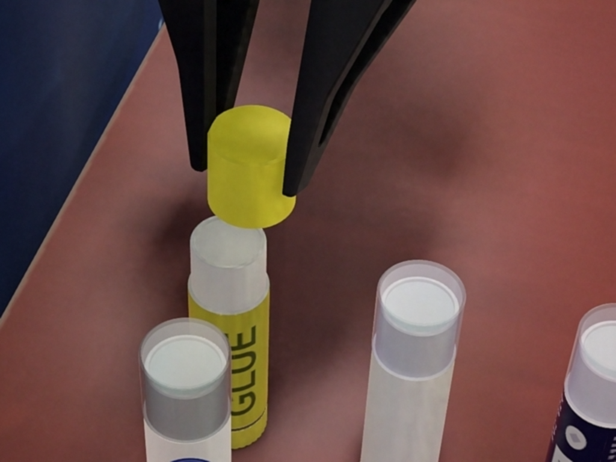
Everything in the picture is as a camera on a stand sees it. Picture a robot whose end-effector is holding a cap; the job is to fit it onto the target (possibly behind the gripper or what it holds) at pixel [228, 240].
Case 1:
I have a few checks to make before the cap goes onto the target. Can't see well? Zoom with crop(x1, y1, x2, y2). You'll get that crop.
crop(160, 110, 380, 330)
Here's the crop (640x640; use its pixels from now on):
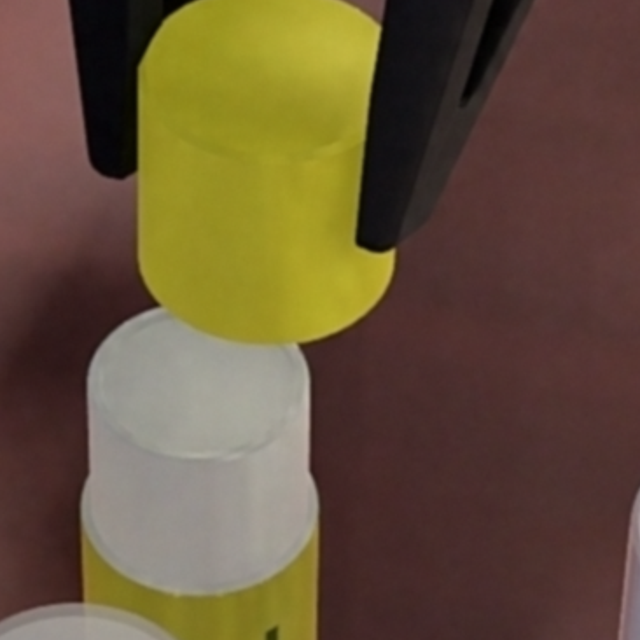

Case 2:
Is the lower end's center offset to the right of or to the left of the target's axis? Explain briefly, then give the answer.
Lower end at [266, 256], target at [198, 378]
Gap along the axis ≈ 17.5 mm
Pushed straight on, it lands at [265, 377]
Its miss has a component of 66.5 px to the right
Scale that way ≈ 9.89 px/mm
Offset = 66.5 / 9.89 = 6.7 mm
Answer: right

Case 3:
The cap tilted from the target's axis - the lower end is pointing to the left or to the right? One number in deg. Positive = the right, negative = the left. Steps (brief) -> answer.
Lower end at [266, 256]
20 mm back along its center line: [270, 105]
If it were straight, that would be at [267, 107]
The difference has a component of 2.7 px to the right
At about 10.52 px/mm, that's 2.7 / 10.52 = 0.3 mm
Its upper end leans asin(0.3 / 20) = 1° that way, so its lower end points to the left
Answer: -1

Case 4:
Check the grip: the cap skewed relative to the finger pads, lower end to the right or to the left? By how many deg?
0°

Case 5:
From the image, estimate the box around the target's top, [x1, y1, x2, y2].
[87, 299, 309, 461]

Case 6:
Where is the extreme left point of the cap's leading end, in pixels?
[138, 254]

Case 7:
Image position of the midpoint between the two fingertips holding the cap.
[256, 206]

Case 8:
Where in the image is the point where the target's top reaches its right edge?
[310, 378]

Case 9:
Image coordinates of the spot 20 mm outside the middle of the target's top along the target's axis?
[197, 238]

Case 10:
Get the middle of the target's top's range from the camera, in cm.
44.9 cm

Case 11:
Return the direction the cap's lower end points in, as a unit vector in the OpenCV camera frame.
[-0.05, 0.70, 0.71]
